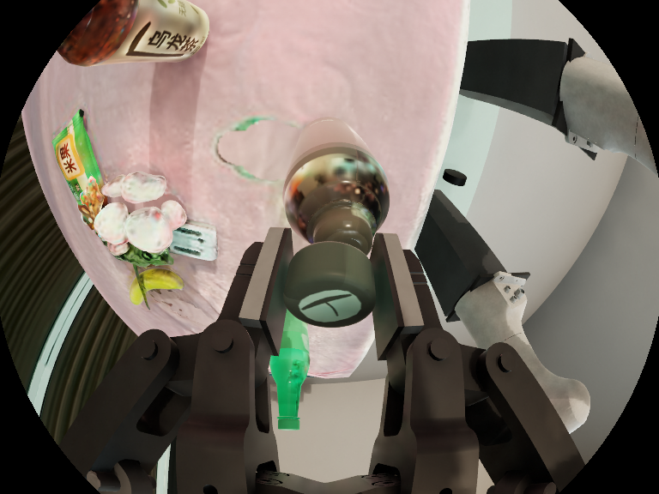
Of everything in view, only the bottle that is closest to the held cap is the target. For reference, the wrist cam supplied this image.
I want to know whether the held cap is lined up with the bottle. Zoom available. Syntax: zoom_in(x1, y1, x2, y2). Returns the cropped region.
zoom_in(240, 200, 380, 340)
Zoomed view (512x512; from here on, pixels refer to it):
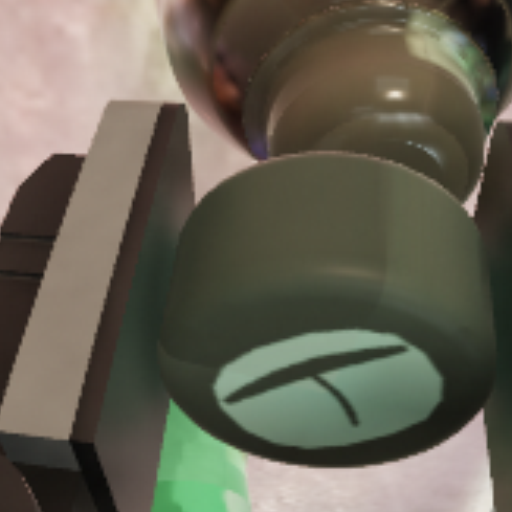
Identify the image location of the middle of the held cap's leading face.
[333, 261]
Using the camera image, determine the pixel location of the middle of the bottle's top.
[383, 188]
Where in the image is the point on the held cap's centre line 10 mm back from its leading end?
[331, 344]
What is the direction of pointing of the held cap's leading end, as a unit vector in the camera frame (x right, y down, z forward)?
[0.02, -0.66, 0.75]
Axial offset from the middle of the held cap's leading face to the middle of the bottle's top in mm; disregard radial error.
16.3 mm
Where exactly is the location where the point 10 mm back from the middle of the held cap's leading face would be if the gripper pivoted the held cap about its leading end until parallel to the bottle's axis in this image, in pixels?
[341, 343]
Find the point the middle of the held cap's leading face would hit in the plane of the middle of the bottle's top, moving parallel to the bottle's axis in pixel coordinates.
[322, 153]
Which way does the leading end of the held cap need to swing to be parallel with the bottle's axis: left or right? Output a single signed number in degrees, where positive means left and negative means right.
5
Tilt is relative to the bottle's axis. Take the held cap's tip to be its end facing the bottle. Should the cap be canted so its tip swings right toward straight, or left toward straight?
Left
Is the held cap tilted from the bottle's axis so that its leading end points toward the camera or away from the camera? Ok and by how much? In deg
0°
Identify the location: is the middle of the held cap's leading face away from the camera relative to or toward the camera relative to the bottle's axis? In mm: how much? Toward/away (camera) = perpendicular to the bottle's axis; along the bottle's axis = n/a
6.4 mm toward
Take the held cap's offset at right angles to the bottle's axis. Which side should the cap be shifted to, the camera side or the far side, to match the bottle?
The far side, 6.4 mm.
